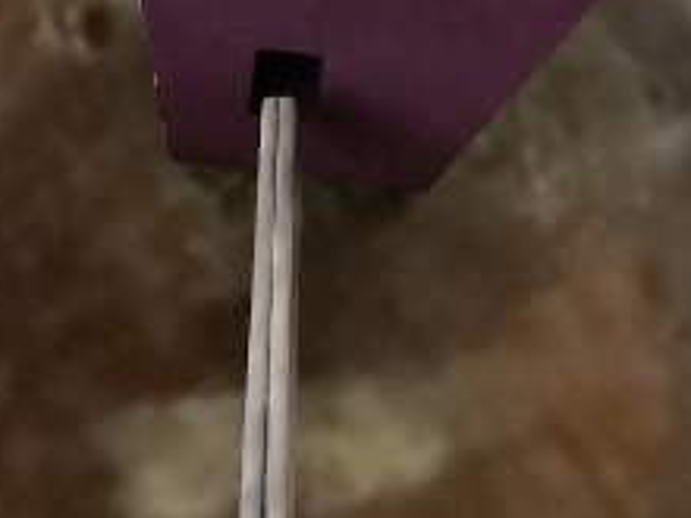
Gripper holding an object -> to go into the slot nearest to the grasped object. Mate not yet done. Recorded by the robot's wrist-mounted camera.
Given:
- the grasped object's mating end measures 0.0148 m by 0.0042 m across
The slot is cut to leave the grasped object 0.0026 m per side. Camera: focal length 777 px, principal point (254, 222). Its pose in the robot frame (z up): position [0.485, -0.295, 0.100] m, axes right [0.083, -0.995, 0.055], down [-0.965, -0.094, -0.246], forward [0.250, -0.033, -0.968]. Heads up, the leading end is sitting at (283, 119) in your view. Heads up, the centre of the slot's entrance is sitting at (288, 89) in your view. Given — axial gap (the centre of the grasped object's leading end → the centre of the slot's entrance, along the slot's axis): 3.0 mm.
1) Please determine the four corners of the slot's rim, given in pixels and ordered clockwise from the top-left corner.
(254, 47), (337, 58), (316, 123), (248, 115)
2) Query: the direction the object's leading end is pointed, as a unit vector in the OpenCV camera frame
[0.05, -0.96, 0.27]
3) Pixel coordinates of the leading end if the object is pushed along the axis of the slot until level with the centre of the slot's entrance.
(286, 97)
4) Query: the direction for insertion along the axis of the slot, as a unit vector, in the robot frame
[1.00, -0.04, 0.00]
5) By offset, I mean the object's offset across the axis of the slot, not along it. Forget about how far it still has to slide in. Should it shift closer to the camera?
Yes
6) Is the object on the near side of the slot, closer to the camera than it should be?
No
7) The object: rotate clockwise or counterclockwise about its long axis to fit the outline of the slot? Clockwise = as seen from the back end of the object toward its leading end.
clockwise
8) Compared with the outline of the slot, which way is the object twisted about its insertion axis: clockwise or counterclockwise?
It's twisted counterclockwise.
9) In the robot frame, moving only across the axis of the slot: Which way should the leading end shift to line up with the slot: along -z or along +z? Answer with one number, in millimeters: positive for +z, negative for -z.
+2.5
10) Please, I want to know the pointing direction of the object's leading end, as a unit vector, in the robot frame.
[1.00, 0.04, -0.02]
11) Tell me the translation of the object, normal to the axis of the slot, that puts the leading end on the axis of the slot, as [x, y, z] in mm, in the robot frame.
[0.0, -0.1, 2.5]
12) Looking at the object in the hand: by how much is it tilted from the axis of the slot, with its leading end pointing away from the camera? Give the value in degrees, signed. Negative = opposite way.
+1
